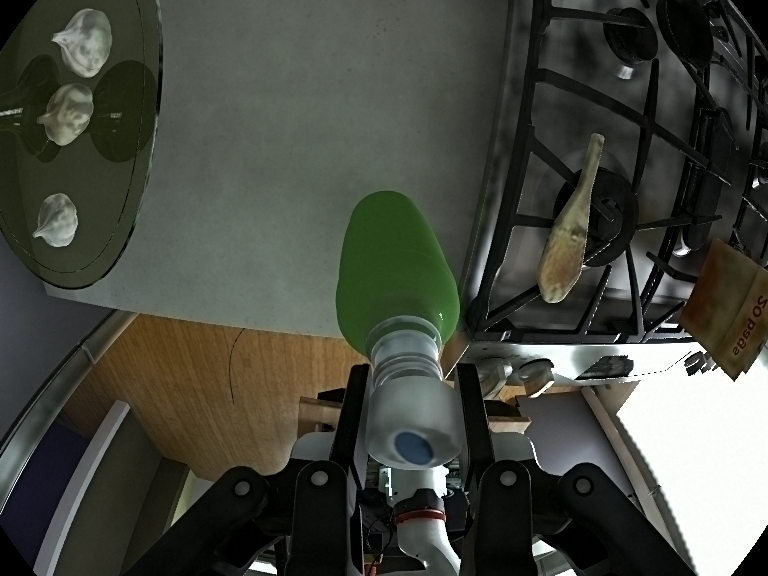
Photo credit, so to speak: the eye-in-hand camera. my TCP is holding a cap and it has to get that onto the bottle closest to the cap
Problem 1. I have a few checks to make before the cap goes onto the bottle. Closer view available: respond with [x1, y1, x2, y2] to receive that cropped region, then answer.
[290, 300, 490, 500]
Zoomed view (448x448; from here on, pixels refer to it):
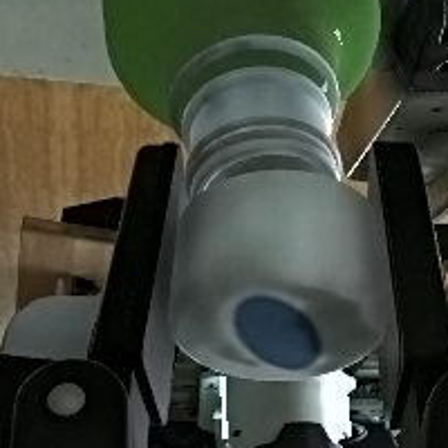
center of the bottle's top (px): [267, 201]
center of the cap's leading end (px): [278, 238]
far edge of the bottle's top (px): [273, 246]
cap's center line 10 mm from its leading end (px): [278, 293]
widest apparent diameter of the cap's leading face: 203 px
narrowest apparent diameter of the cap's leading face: 124 px
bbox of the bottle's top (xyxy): [190, 147, 342, 247]
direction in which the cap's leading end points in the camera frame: [0.07, -0.50, 0.87]
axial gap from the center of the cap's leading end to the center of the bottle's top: 15 mm
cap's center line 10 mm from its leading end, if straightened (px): [285, 293]

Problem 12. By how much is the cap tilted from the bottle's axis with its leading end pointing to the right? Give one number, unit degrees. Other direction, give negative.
+6

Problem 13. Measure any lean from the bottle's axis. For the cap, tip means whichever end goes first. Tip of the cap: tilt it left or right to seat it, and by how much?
Left by 6°

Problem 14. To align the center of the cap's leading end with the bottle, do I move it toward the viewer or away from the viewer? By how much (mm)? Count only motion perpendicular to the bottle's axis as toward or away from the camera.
8 mm away
